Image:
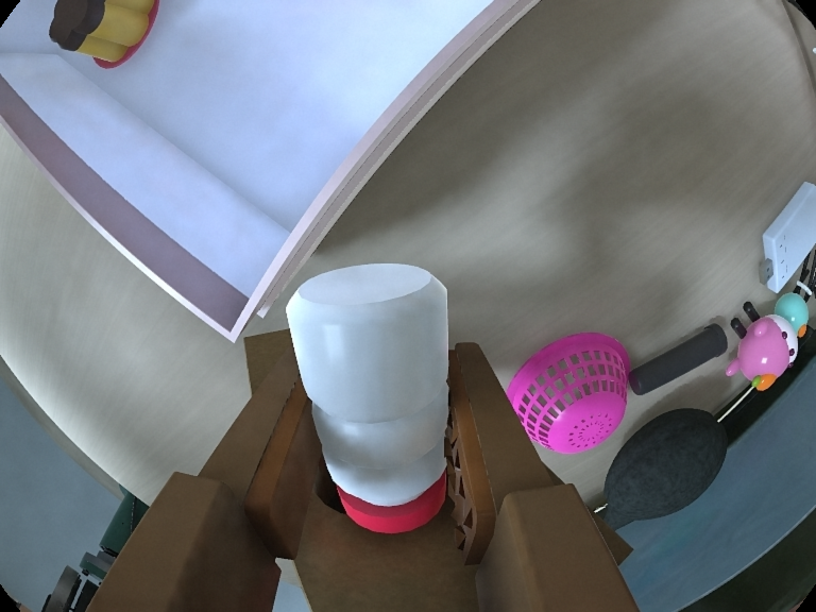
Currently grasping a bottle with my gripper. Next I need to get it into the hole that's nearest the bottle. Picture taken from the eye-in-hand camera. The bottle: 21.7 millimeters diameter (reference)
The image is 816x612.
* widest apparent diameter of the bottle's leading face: 104 px
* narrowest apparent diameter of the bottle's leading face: 78 px
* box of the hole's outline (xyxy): [309, 432, 417, 516]
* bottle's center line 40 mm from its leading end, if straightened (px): (398, 319)
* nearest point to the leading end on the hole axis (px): (362, 459)
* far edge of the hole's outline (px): (363, 431)
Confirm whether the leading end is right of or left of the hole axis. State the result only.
right
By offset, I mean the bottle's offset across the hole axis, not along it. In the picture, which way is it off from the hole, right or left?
right
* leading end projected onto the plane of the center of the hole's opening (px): (393, 503)
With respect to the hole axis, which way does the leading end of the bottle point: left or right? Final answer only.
right
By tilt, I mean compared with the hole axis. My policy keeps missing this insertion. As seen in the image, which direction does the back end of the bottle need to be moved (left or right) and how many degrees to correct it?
Right, 6 degrees
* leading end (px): (393, 493)
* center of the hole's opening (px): (363, 470)
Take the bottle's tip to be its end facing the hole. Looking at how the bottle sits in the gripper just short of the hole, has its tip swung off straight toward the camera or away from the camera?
Its tip has swung 6° toward the camera.
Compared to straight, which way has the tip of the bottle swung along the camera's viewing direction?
Toward the camera
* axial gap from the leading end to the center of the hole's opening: 4 mm
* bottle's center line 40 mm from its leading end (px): (367, 308)
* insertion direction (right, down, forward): [-0.04, 0.89, 0.44]
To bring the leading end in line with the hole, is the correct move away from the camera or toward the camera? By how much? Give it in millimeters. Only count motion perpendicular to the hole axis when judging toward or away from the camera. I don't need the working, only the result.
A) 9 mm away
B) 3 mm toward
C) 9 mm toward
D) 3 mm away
A
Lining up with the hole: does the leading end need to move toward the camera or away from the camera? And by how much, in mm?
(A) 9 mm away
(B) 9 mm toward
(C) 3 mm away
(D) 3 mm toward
A
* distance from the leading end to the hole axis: 11 mm
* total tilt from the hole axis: 8°
